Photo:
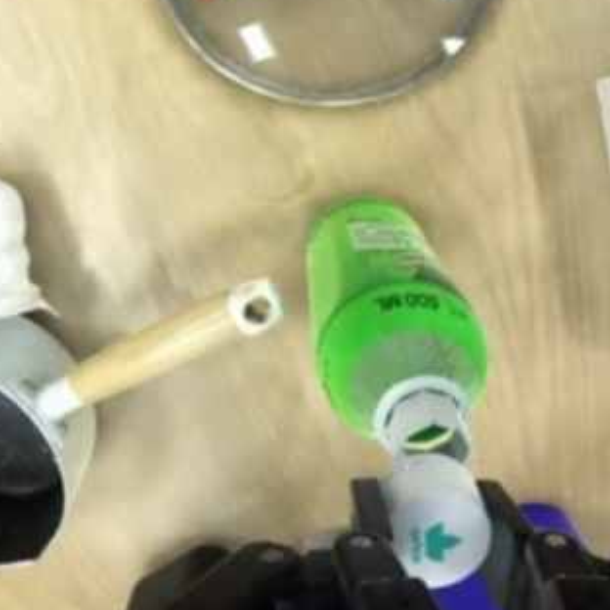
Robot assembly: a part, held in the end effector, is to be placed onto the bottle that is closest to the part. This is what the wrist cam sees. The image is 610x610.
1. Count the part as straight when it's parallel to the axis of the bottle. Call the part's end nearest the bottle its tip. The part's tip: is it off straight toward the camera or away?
Away, by 9°.

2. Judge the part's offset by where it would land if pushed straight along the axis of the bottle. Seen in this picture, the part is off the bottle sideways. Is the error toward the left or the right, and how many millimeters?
Toward the left, 6.4 mm

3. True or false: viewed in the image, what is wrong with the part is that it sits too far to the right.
False
